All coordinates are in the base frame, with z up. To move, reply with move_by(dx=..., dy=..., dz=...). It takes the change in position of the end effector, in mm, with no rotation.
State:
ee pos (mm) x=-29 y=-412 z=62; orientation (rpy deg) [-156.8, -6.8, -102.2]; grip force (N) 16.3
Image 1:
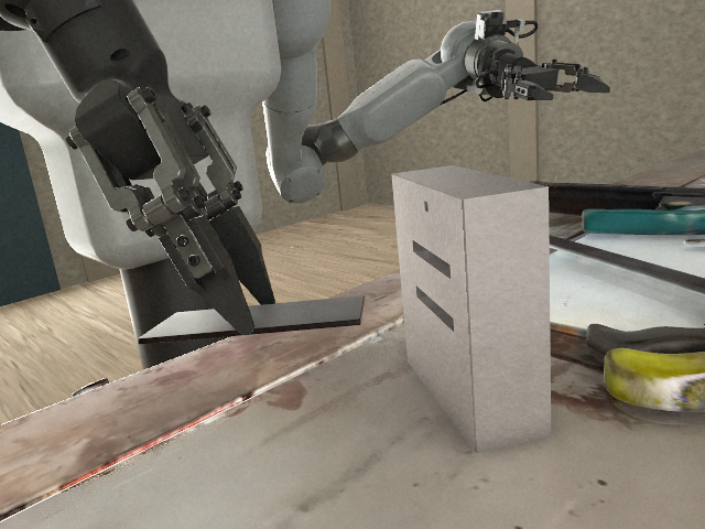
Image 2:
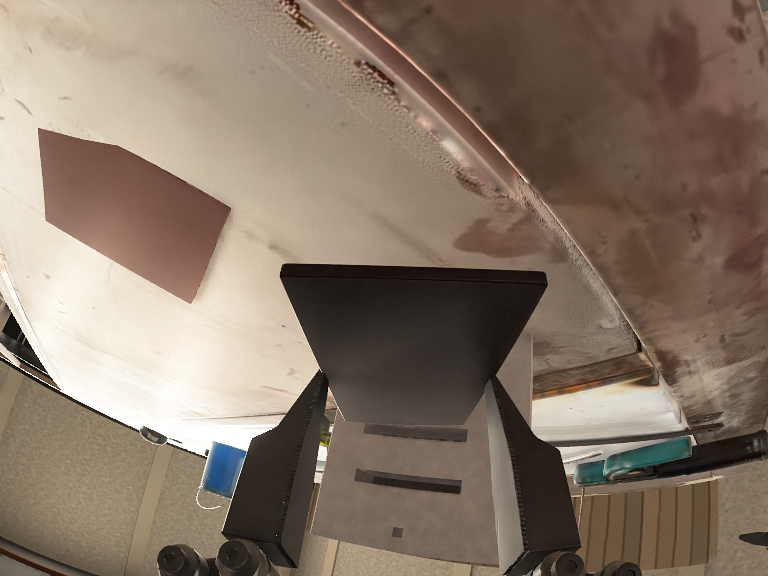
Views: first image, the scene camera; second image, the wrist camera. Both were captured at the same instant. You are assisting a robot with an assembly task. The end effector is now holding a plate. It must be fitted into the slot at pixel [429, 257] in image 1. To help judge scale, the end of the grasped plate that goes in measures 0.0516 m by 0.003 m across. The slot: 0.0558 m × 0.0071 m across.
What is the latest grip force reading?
16.3 N
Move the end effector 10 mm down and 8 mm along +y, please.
move_by(dx=0, dy=8, dz=-10)
